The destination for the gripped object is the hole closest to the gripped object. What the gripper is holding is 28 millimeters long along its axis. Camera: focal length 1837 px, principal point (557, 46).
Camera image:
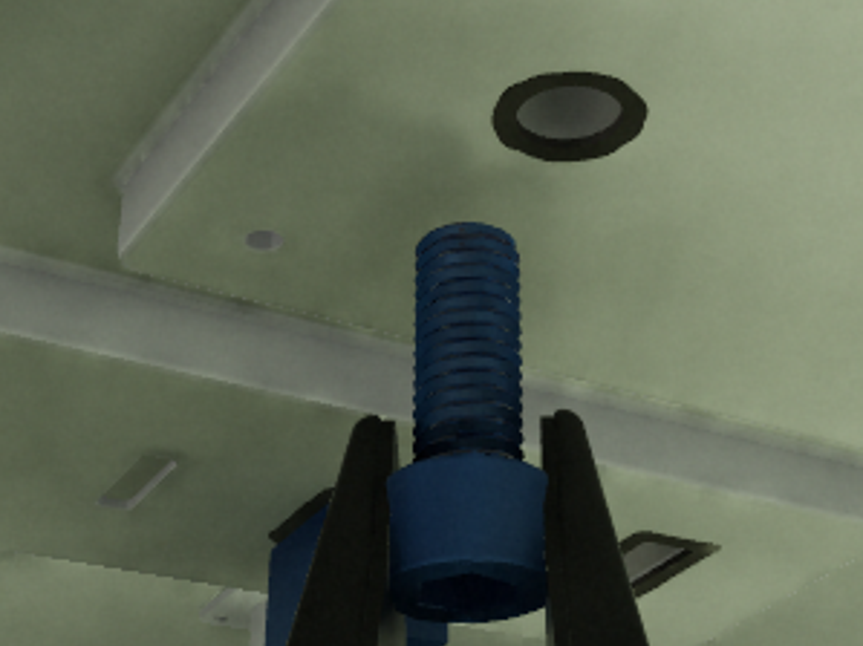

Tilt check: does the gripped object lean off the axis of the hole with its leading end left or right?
Right

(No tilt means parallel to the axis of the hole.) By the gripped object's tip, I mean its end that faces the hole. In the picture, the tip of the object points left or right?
right

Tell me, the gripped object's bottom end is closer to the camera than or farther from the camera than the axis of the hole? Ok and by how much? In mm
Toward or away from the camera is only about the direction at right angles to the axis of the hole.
3.4 mm farther

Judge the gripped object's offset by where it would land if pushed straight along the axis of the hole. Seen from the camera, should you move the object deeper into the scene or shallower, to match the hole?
Shallower

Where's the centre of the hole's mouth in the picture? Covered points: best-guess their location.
(569, 117)

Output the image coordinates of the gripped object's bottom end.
(467, 249)

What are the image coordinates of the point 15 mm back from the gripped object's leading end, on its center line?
(468, 422)

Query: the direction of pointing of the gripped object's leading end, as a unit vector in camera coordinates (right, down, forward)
[-0.03, -0.80, 0.59]

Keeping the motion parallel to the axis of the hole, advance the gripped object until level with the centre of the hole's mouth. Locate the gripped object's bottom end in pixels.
(464, 147)

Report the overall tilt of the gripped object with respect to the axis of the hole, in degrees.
2
